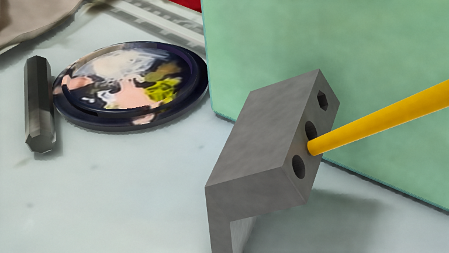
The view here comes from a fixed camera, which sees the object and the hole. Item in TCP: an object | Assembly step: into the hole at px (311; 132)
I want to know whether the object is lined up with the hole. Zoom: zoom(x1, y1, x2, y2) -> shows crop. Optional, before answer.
zoom(260, 80, 370, 190)
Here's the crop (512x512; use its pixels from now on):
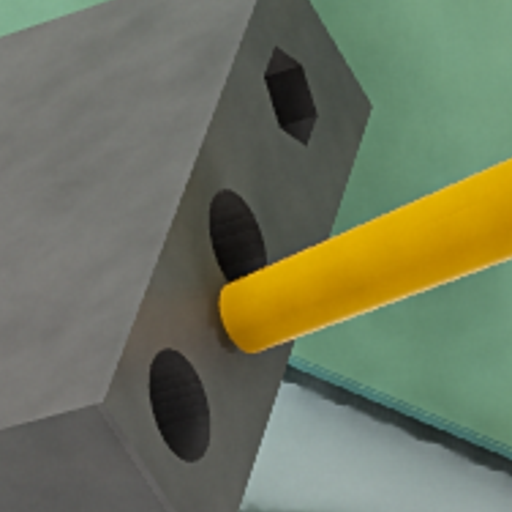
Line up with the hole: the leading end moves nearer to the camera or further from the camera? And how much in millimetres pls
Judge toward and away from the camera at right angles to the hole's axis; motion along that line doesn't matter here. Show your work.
Leading end at (241, 318), hole at (238, 243)
Gap along the axis ≈ 1.4 mm
Pushed straight in, it lands at (227, 322)
Its miss has a component of 31.8 px nearer to the camera
Scale that way ≈ 5.41 px/mm
Offset = 31.8 / 5.41 = 5.9 mm
Final answer: Further, 5.9 mm
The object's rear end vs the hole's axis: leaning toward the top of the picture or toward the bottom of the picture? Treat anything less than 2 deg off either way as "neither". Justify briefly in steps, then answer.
Leading end at (241, 318)
10 mm back along its center line: (338, 279)
If it were straight, that would be at (345, 289)
The difference has a component of 11.9 px toward the top of the picture
At about 12.11 px/mm, that's 11.9 / 12.11 = 1.0 mm
Its rear end leans asin(1.0 / 10) = 6° that way, so its leading end points toward the bottom of the picture
Final answer: Up
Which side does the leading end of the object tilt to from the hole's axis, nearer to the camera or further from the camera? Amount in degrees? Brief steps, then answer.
Leading end at (241, 318)
10 mm back along its center line: (338, 279)
If it were straight, that would be at (345, 289)
The difference has a component of 2.7 px nearer to the camera
At about 5.29 px/mm, that's 2.7 / 5.29 = 0.5 mm
Its rear end leans asin(0.5 / 10) = 3° that way, so its leading end points further from the camera
Final answer: Further, 3 deg
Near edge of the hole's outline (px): (213, 249)
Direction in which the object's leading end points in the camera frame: [-0.74, 0.34, 0.58]
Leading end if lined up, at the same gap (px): (251, 239)
